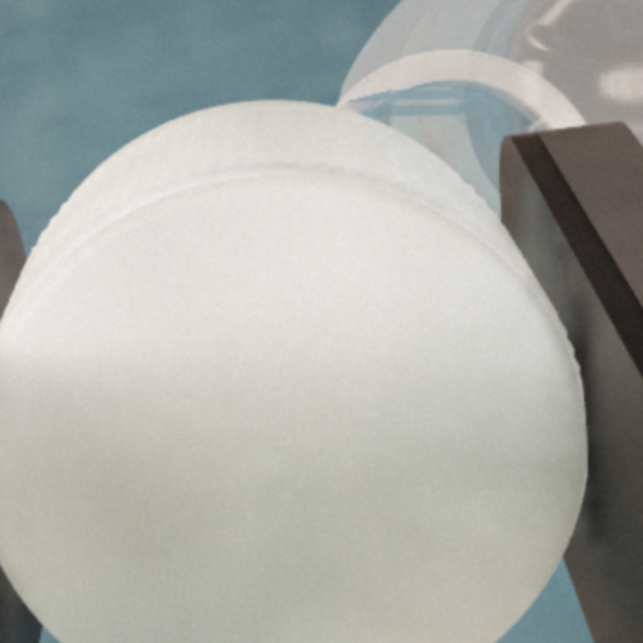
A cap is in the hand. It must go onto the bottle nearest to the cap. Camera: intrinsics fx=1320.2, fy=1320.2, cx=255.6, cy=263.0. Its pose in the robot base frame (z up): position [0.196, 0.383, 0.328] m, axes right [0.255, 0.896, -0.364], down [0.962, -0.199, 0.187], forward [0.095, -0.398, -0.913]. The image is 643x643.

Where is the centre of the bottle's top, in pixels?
(404, 235)
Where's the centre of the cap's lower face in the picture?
(272, 343)
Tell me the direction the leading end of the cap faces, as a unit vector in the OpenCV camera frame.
[-0.01, -0.33, 0.95]
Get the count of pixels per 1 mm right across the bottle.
11.0
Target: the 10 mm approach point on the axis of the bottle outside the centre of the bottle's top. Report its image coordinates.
(372, 256)
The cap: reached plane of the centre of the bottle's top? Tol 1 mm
No
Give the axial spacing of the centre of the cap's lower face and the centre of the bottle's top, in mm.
38.5
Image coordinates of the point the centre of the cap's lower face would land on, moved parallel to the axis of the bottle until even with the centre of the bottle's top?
(426, 237)
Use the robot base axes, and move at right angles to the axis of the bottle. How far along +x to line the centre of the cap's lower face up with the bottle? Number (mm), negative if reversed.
-0.6
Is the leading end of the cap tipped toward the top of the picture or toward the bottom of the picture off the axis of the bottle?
Up
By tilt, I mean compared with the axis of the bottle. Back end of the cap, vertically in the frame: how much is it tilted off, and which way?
7.5°, down
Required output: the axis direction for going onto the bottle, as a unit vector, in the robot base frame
[0.00, 0.00, -1.00]
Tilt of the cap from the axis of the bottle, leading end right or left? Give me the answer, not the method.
Left
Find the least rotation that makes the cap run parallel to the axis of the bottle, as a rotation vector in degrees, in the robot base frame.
[19, -13, 0]
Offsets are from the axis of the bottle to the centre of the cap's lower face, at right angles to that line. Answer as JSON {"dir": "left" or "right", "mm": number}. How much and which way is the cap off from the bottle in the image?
{"dir": "right", "mm": 2.0}
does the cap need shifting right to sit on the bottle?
no
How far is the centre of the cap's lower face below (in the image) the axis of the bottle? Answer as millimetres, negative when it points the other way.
0.1
